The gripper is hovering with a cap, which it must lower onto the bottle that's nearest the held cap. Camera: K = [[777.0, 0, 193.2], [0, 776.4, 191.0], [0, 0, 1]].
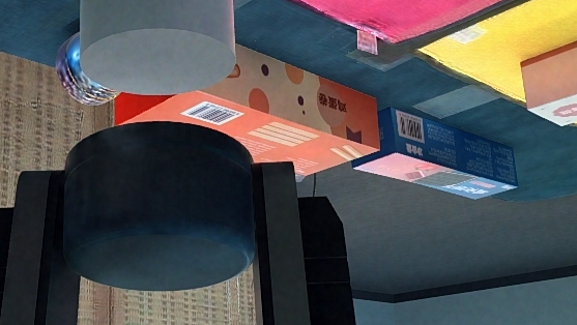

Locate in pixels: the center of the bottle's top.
[158, 65]
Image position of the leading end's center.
[160, 166]
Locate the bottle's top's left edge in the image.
[79, 66]
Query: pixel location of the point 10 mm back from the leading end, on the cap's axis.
[159, 221]
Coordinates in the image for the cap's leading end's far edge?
[160, 204]
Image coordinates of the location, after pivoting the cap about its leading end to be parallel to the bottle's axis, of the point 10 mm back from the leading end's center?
[161, 223]
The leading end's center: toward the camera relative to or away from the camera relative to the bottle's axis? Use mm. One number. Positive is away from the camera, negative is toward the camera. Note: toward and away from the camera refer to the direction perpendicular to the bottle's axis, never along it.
1.8
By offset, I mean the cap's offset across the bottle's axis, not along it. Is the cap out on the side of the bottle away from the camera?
Yes
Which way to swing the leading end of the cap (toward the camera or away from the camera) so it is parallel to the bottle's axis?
Toward
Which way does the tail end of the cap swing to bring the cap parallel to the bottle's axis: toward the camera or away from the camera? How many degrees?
9 degrees away
